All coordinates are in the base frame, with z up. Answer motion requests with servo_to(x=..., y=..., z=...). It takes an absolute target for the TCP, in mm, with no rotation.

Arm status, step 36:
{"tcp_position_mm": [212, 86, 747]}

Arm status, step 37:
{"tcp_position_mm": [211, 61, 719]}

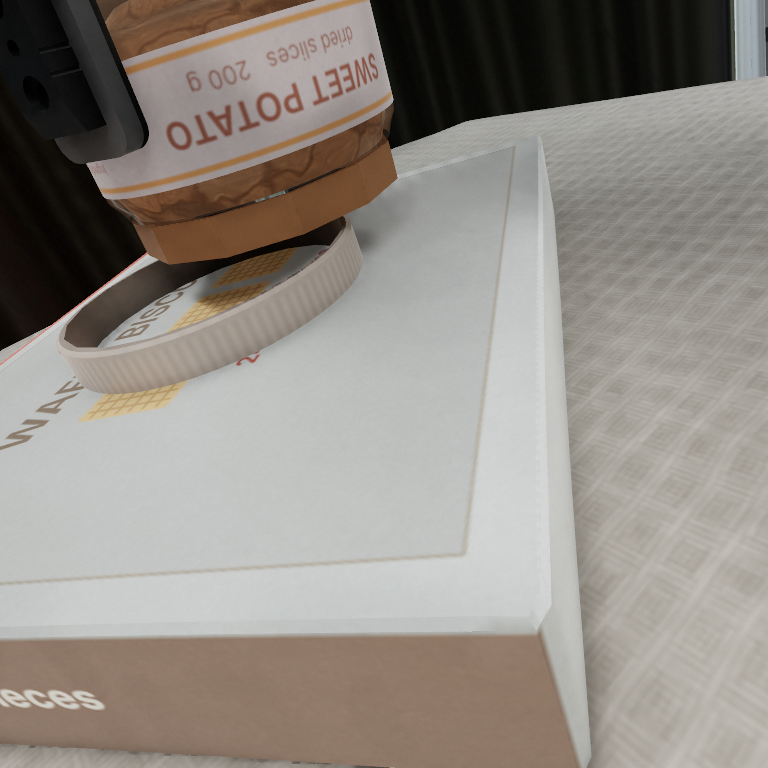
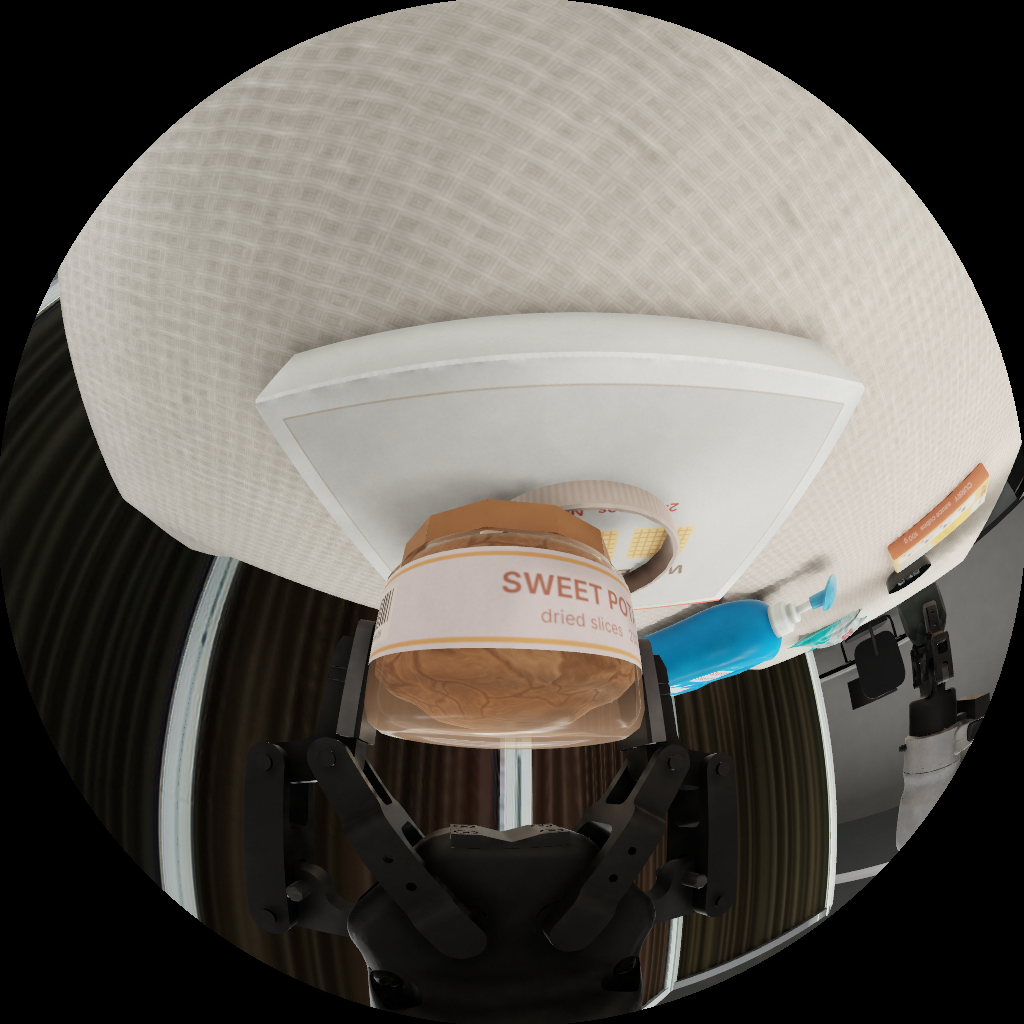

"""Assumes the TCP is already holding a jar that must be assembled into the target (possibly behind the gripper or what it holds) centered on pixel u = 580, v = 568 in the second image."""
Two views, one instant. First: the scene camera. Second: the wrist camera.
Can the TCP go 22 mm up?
servo_to(x=211, y=61, z=741)

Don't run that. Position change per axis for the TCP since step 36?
[-1, -25, -28]

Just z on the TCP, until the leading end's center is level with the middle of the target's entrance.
servo_to(x=211, y=61, z=714)
